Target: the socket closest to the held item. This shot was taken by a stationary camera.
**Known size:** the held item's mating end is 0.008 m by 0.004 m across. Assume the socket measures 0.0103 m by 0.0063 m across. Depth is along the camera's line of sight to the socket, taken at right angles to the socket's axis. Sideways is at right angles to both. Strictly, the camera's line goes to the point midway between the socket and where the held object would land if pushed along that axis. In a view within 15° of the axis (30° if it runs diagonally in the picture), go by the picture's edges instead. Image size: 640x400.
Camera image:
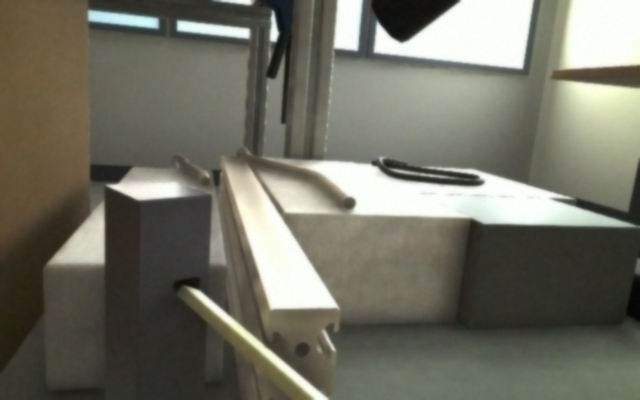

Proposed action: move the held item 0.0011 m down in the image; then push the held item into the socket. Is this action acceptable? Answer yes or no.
No. That move goes the wrong way. Tilt the held item's rear end 5° up in the image and 4° towards the camera, pivoting on its leading end. Roll it 27° counterclockwise, as seen from its rear end. Move the held item 0.0011 m up in the image. Then guide it straight in.

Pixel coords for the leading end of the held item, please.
(187, 292)

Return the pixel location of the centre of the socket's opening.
(186, 287)

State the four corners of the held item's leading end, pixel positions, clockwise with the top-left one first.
(181, 283), (199, 289), (193, 300), (175, 294)

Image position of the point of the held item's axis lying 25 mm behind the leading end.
(228, 327)

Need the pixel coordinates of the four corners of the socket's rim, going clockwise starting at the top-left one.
(172, 281), (200, 275), (199, 292), (172, 299)

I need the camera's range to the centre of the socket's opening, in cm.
17.6 cm

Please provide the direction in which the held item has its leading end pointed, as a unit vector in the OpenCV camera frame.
[-0.67, -0.30, 0.68]

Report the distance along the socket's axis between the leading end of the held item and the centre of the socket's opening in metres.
0.0023 m

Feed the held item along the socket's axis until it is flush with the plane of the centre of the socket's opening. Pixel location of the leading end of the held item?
(184, 289)

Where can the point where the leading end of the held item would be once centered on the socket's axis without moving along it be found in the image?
(190, 289)
